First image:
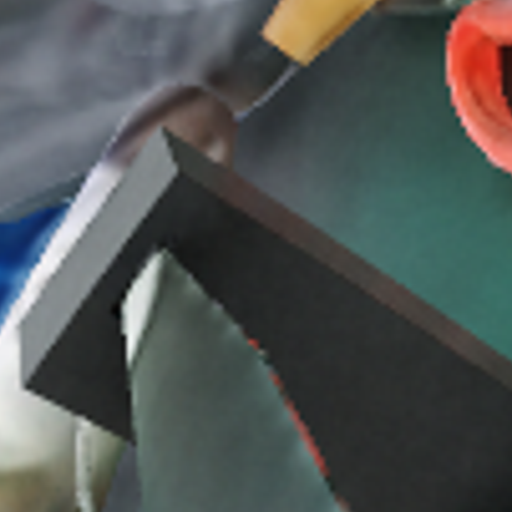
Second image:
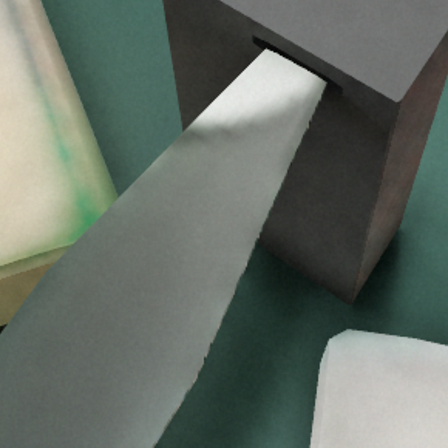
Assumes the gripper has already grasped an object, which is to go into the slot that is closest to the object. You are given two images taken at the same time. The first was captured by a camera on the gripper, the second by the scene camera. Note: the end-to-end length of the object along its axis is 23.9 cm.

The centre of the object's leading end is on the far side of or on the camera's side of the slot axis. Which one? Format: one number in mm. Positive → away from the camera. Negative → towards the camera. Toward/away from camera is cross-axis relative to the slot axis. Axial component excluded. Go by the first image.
0.0
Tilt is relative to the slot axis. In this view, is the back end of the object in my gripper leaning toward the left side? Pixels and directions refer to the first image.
No
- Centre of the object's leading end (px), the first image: (146, 278)
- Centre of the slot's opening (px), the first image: (146, 277)
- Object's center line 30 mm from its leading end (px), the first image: (208, 403)
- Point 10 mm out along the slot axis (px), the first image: (156, 316)
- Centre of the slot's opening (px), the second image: (296, 65)
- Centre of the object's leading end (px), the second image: (295, 66)
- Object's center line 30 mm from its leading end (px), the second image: (151, 297)
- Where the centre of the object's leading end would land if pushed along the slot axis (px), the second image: (296, 65)
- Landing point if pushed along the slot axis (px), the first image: (146, 278)
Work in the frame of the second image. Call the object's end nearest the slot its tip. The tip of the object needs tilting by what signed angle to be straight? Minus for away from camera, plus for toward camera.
-2°
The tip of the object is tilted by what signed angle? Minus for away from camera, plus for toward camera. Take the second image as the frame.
+2°
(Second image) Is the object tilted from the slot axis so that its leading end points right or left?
Left
